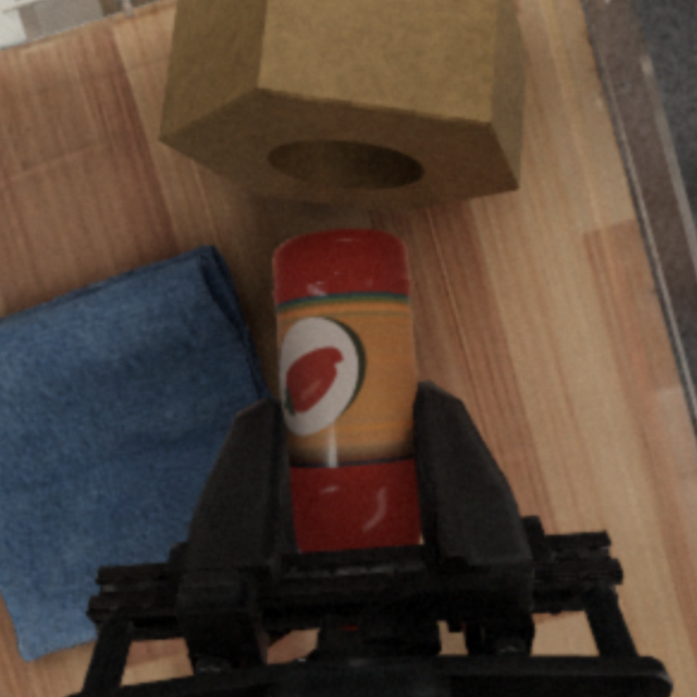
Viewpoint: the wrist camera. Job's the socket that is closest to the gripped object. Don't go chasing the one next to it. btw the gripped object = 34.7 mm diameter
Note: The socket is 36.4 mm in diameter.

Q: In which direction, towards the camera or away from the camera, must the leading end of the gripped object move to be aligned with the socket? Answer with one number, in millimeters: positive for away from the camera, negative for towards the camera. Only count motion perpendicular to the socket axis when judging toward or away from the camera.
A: -15.7

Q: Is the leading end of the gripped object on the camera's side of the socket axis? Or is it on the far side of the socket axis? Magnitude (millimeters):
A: Far side, 15.7 mm

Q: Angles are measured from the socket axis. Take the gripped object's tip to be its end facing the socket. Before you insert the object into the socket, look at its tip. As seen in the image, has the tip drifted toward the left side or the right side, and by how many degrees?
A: The left side, 9.0 degrees
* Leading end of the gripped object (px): (339, 241)
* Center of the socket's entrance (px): (345, 167)
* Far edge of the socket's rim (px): (343, 188)
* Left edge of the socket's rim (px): (267, 159)
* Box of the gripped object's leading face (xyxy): [277, 225, 402, 255]
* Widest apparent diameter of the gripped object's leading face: 125 px
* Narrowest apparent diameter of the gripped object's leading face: 29 px
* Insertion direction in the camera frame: [0.09, -0.99, 0.14]
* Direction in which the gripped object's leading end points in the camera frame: [-0.07, -0.98, 0.18]
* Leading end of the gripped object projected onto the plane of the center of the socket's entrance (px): (344, 185)
